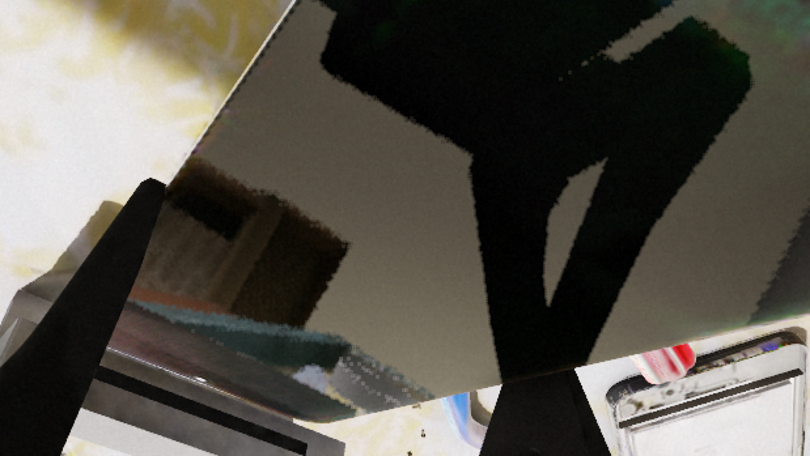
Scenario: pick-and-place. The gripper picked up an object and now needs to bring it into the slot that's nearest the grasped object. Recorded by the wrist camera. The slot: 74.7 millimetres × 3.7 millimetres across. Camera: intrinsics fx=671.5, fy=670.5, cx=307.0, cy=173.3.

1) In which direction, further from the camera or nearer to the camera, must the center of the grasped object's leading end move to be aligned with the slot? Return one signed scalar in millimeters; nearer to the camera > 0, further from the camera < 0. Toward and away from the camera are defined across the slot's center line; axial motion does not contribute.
0
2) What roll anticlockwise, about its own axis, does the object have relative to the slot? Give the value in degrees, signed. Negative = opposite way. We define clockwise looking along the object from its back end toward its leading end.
-2
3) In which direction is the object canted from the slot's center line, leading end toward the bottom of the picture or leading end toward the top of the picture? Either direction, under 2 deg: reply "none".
none
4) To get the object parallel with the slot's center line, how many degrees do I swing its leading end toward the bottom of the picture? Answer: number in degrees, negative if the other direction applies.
0
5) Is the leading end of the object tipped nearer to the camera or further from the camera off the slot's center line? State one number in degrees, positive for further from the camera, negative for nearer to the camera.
9
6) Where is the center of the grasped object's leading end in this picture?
[196, 378]
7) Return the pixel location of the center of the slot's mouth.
[196, 408]
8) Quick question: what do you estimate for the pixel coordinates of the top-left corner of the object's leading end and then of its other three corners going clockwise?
[90, 332], [297, 413], [295, 420], [86, 340]
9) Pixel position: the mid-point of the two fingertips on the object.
[358, 287]
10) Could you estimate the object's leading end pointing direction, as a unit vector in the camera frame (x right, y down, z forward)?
[-0.44, 0.40, 0.80]
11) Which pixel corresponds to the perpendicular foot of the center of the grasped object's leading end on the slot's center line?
[208, 403]
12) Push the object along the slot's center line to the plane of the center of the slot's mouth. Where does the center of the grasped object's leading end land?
[185, 384]
